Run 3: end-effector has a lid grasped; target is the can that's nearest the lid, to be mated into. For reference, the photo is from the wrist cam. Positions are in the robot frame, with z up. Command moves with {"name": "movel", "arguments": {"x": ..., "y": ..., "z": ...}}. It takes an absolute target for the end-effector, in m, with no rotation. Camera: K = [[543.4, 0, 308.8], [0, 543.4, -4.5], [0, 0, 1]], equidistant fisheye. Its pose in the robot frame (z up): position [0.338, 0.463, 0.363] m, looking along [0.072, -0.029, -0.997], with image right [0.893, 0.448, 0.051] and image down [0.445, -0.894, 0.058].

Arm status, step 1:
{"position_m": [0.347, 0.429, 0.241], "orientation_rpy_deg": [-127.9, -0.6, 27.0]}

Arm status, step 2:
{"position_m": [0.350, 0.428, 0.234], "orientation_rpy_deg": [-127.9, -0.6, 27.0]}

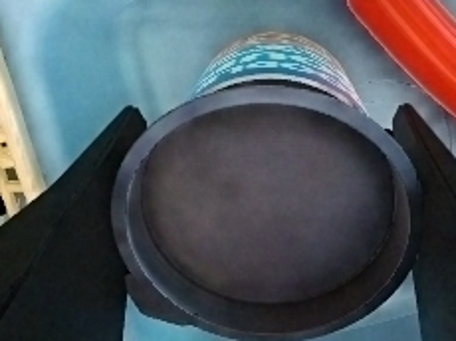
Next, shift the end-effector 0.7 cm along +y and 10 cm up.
{"name": "movel", "arguments": {"x": 0.350, "y": 0.435, "z": 0.334}}

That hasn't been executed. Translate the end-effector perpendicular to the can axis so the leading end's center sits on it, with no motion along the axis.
{"name": "movel", "arguments": {"x": 0.352, "y": 0.425, "z": 0.234}}
